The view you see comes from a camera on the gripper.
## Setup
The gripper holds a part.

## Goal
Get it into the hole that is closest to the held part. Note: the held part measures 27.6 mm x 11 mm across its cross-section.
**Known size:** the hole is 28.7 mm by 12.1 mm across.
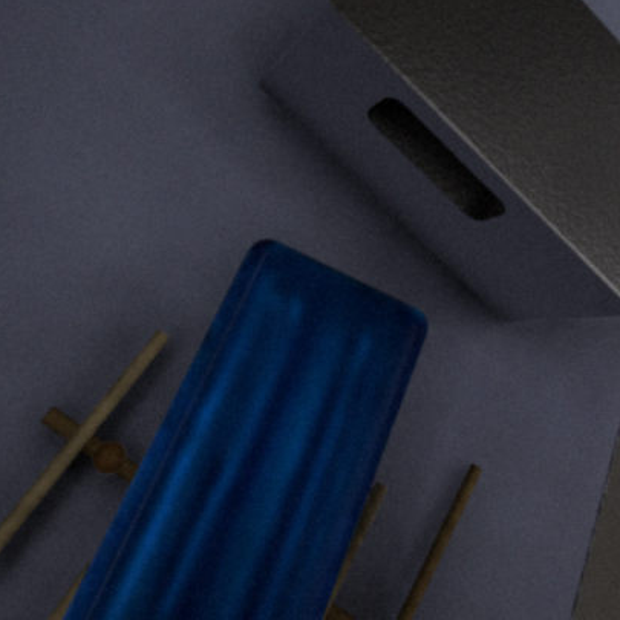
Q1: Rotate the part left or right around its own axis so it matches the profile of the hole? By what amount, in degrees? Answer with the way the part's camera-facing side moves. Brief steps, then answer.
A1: Across its leading end, its midline runs from x=257, y=237 to x=424, y=317
Matched to the hole, that would run from x=261, y=234 to x=417, y=319
So it's rolled about 11° left
Answer: Right, 11 degrees
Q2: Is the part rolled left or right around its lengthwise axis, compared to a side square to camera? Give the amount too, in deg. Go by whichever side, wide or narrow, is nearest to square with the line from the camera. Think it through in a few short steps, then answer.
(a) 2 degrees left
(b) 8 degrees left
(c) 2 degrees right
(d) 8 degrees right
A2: Across its leading end, its midline runs from x=257, y=237 to x=424, y=317
Square to the camera, that would run from x=256, y=241 to x=427, y=315
So it's rolled about 8° right
Answer: d
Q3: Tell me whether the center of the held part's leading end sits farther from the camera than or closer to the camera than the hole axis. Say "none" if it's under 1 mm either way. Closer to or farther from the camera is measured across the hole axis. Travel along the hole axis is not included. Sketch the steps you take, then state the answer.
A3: Leading end at x=342, y=278, hole at x=435, y=162
Gap along the axis ≈ 29.5 mm
Pushed straight in, it lands at x=449, y=138
Its miss has a component of 26.9 px closer to the camera
Scale that way ≈ 3.06 px/mm
Offset = 26.9 / 3.06 = 8.8 mm
Answer: Closer
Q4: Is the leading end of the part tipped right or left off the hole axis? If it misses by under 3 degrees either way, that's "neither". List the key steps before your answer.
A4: Leading end at x=342, y=278
30 mm back along its center line: x=249, y=490
If it were straight, that would be at x=201, y=461
The difference has a component of 56.3 px right
At about 7.98 px/mm, that's 56.3 / 7.98 = 7.1 mm
Its back end leans asin(7.1 / 30) = 14° that way, so its leading end points left
Answer: Left
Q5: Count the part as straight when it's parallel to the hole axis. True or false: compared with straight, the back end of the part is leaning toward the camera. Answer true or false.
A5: false
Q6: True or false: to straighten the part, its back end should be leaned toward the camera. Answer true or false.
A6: true
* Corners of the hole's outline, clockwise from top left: x=362, y=114, x=392, y=92, x=512, y=212, x=473, y=223
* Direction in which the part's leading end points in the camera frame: [0.36, -0.84, 0.41]
